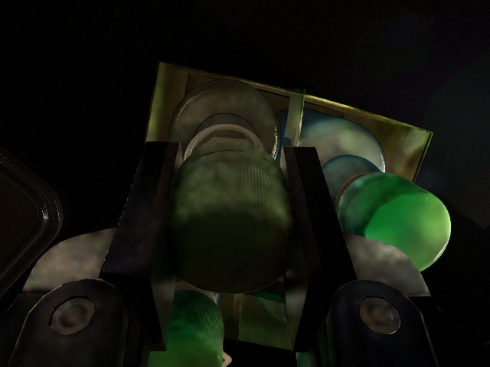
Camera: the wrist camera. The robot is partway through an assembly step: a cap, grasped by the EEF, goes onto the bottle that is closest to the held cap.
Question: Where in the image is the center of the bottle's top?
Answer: (226, 176)

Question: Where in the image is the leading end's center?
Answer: (230, 188)

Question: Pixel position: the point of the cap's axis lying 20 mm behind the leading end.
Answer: (230, 256)

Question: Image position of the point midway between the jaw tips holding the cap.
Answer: (231, 178)

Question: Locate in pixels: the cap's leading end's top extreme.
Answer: (229, 140)

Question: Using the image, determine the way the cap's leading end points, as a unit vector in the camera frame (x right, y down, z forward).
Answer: [-0.03, -0.62, 0.78]

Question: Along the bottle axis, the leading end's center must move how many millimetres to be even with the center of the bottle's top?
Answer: Can't tell exactly when looking along the axis: roughly 4 to 15 mm. A look from the side would help.

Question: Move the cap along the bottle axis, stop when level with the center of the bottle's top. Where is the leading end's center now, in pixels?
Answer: (229, 177)

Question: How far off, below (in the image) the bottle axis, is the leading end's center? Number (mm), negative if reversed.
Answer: 0.3

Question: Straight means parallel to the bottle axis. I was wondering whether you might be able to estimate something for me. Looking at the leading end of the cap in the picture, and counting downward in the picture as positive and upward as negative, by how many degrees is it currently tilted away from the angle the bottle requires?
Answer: -23°

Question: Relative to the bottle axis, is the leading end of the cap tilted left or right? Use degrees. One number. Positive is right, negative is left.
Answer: 1

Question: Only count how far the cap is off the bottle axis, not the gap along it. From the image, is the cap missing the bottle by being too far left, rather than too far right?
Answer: No

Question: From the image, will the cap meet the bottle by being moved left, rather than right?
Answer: Yes

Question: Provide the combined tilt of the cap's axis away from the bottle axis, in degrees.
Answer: 23°
